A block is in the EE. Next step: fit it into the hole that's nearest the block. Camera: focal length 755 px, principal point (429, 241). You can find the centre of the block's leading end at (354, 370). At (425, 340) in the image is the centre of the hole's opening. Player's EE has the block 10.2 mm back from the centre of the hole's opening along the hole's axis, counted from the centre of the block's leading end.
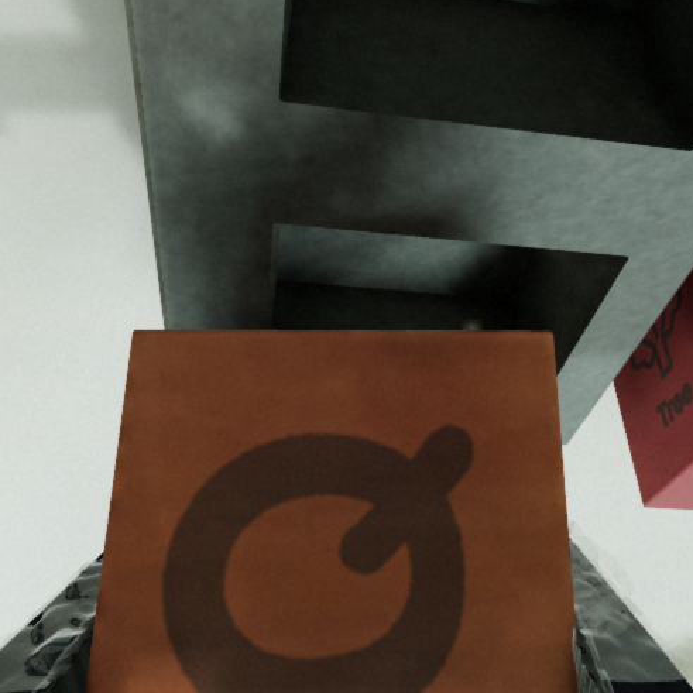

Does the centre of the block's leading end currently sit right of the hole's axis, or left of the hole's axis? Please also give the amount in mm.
11 mm left
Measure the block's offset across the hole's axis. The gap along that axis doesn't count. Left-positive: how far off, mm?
11 mm
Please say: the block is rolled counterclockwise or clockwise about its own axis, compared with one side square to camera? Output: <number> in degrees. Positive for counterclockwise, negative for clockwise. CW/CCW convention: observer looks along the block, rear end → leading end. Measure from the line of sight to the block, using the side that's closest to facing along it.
3
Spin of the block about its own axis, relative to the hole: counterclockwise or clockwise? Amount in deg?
9 degrees counterclockwise
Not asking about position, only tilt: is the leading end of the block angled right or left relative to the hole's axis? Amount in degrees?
1 degree right
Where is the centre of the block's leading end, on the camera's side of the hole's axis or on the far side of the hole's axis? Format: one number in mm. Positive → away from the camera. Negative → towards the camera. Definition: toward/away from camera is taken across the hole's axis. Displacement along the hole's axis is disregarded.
-8
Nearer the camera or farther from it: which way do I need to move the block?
Farther from it.
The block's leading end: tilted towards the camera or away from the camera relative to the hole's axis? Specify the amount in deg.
19 degrees towards
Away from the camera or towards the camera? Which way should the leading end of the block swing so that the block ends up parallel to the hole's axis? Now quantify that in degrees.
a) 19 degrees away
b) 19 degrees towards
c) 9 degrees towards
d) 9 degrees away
a
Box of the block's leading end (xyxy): [131, 326, 553, 401]
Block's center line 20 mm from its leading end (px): (351, 512)
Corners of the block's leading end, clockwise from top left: (131, 328), (553, 326), (500, 398), (219, 401)
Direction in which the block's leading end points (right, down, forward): [-0.02, -0.93, 0.37]
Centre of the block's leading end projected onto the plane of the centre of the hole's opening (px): (356, 315)
